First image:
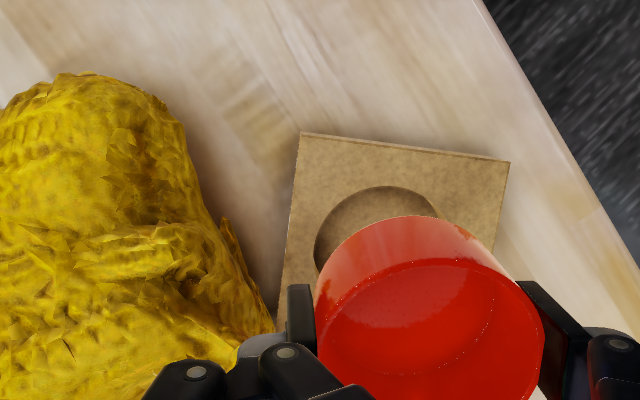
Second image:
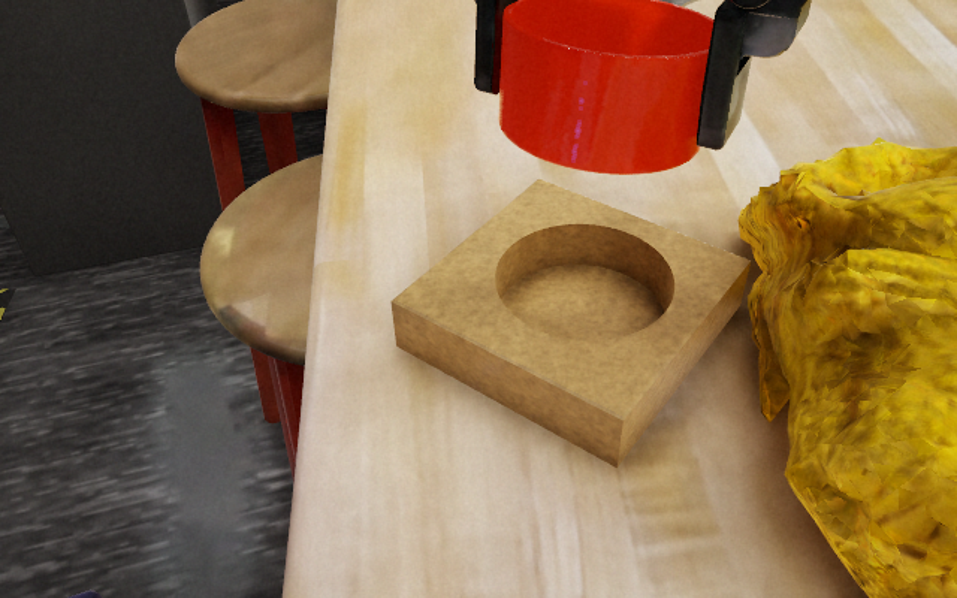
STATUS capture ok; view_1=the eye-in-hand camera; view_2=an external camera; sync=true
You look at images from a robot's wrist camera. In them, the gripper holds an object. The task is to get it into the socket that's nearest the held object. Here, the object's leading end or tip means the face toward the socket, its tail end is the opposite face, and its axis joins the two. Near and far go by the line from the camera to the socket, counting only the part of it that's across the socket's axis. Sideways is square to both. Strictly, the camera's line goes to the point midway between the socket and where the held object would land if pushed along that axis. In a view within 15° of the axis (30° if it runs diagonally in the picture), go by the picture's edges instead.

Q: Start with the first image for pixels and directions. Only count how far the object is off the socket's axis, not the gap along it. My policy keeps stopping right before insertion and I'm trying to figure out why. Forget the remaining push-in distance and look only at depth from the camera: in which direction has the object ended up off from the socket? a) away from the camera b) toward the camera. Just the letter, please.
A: b
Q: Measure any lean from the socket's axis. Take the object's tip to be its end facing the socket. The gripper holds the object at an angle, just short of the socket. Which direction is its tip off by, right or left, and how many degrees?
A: Right, 5 degrees
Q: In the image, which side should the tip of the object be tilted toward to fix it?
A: Left
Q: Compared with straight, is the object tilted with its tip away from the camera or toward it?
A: It's tilted with its tip toward the camera.
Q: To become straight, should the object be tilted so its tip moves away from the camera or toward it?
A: It should be tilted so its tip moves away from the camera.
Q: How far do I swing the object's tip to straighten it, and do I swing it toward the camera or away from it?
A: 8°, away from the camera
